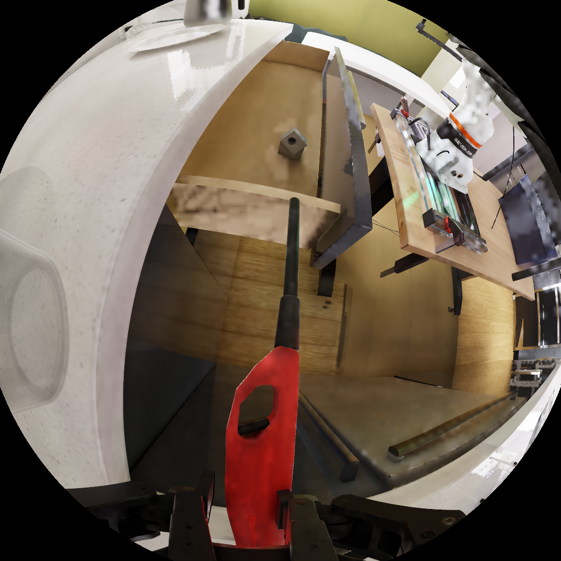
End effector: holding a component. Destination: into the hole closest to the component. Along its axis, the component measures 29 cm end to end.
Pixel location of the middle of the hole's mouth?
(291, 141)

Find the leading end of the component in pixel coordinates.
(294, 201)

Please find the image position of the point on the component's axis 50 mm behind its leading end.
(292, 238)

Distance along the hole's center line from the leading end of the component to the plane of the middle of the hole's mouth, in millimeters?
Hard to tell from this far: roughly 155 to 191 mm. A closer look would help.

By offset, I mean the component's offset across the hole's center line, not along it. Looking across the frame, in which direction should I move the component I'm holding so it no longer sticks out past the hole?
To the left.

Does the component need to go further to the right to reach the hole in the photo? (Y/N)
N

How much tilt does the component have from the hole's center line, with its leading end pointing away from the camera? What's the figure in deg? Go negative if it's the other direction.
-1

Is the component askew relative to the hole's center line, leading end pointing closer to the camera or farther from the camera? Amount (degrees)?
Closer, 1°

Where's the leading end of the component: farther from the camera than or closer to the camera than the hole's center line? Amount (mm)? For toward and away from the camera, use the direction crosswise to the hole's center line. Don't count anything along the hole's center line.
Farther, 2.0 mm

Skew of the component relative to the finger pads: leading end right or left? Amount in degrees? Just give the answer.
Right, 1°
